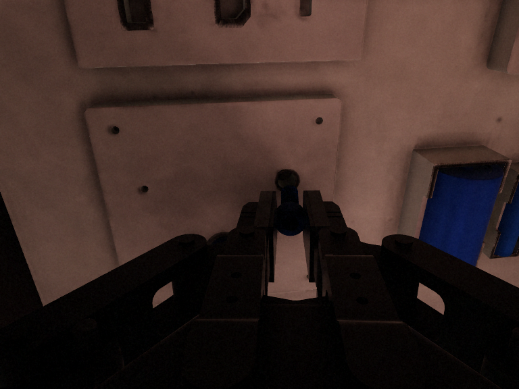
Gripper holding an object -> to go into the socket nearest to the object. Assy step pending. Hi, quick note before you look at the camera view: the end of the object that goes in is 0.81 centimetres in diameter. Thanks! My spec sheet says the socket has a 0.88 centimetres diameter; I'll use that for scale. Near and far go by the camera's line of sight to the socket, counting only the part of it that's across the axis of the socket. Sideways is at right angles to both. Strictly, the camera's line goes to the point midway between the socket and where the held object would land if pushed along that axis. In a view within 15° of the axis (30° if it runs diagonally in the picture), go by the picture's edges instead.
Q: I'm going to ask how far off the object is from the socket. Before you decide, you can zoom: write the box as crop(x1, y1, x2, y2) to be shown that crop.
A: crop(270, 140, 370, 240)
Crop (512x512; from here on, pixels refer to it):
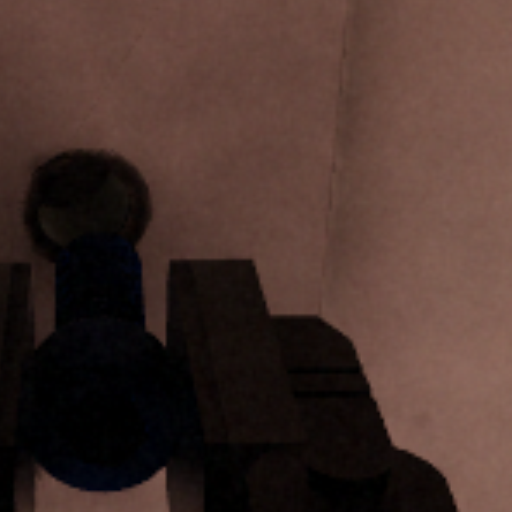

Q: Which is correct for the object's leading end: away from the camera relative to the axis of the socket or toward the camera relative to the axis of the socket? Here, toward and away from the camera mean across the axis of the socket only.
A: away

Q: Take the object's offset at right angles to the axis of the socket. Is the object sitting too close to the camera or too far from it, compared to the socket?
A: Too far

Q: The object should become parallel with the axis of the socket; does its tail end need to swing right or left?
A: right

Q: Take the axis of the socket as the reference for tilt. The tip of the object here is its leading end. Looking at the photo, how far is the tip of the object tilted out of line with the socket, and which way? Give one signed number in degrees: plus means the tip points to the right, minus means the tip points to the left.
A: 10°
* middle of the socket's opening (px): [85, 209]
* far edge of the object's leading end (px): [113, 303]
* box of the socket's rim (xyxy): [40, 167, 130, 251]
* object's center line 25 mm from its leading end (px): [101, 410]
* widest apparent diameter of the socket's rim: 93 px
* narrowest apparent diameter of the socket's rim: 82 px
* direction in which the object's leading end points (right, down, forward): [0.06, -0.48, 0.88]
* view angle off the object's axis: 28 deg
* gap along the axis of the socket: 4 mm
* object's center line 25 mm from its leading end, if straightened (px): [157, 402]
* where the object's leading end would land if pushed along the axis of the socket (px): [89, 248]
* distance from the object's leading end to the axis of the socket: 4 mm
